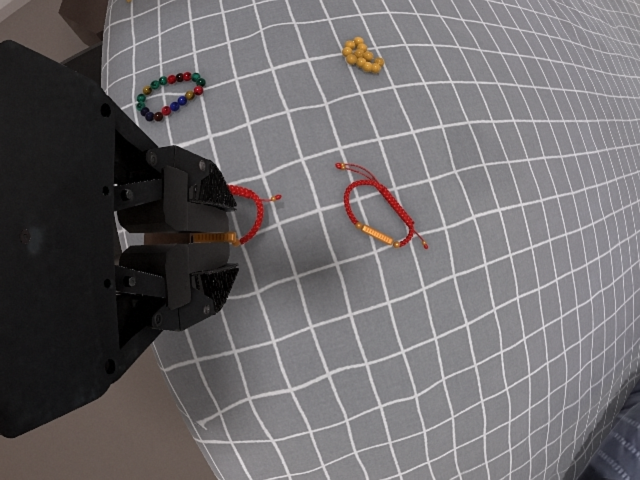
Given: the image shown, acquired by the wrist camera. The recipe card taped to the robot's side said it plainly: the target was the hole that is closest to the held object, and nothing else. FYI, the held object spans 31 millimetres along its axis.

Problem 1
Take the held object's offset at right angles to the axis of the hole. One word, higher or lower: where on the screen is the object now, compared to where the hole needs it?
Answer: higher
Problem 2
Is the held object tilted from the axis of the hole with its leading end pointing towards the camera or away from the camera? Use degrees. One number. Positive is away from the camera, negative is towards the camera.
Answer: 11
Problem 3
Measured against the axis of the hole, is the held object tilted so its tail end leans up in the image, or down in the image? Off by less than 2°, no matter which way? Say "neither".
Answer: neither
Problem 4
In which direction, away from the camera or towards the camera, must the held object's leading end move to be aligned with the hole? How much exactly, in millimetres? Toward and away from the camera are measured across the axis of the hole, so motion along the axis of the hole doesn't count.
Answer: Unclear from this view: somewhere between 7.0 mm towards and 4.0 mm away. I'd look again from closer, or from another side.
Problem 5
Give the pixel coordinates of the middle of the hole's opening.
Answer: (192, 241)
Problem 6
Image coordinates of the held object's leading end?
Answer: (194, 237)
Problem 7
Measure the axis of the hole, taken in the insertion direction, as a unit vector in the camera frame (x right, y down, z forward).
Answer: [-0.99, 0.00, -0.12]
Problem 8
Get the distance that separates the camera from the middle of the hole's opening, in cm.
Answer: 21.6 cm
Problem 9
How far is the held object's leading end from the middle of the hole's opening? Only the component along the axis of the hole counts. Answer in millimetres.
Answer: 1.5 mm
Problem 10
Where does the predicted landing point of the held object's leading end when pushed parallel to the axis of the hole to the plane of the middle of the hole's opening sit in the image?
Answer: (192, 237)
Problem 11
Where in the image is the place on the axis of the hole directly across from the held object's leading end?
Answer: (194, 241)
